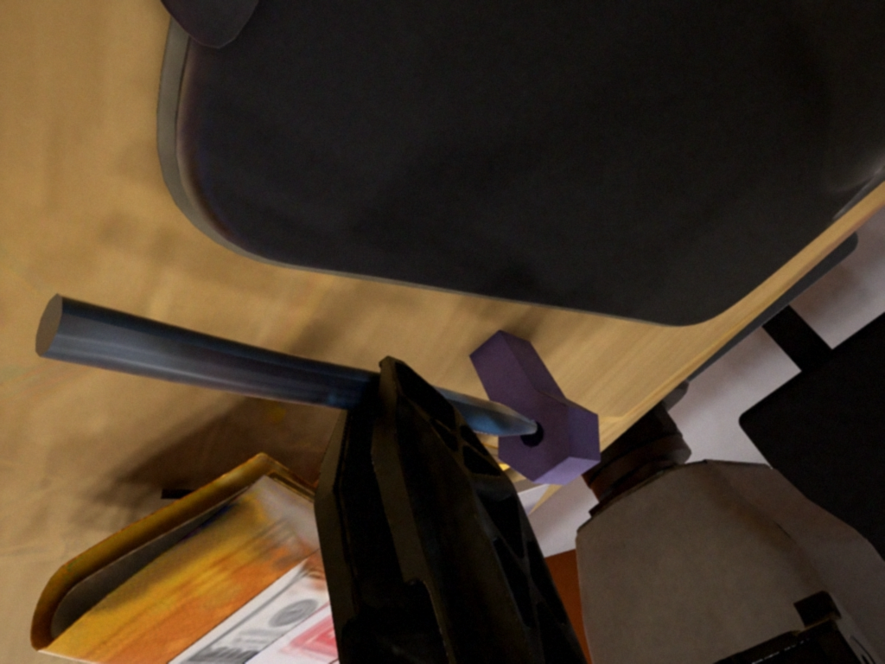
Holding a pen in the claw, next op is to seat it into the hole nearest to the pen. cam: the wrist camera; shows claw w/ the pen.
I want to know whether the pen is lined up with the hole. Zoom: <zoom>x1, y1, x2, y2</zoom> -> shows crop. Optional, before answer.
<zoom>450, 350, 570, 470</zoom>
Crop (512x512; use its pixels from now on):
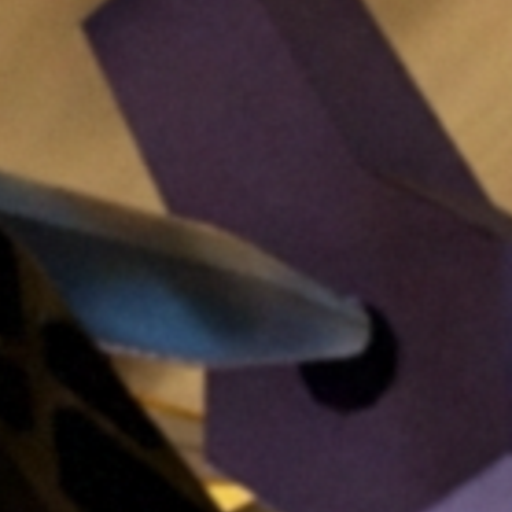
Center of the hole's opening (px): (347, 356)
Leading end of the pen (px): (348, 329)
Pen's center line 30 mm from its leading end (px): (110, 282)
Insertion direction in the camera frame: [0.63, 0.22, 0.74]
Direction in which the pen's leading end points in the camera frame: [0.65, 0.23, 0.73]
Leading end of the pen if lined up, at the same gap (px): (292, 346)
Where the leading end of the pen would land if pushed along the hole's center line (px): (402, 339)

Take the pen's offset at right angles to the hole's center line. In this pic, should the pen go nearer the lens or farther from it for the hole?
Farther

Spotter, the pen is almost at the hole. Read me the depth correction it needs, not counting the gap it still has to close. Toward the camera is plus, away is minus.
-4.7 mm

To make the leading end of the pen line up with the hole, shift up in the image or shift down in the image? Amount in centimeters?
Down, 0.21 cm

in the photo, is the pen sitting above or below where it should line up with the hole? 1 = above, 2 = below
1

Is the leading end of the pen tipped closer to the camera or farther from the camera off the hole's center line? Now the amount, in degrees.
Closer, 1.2°
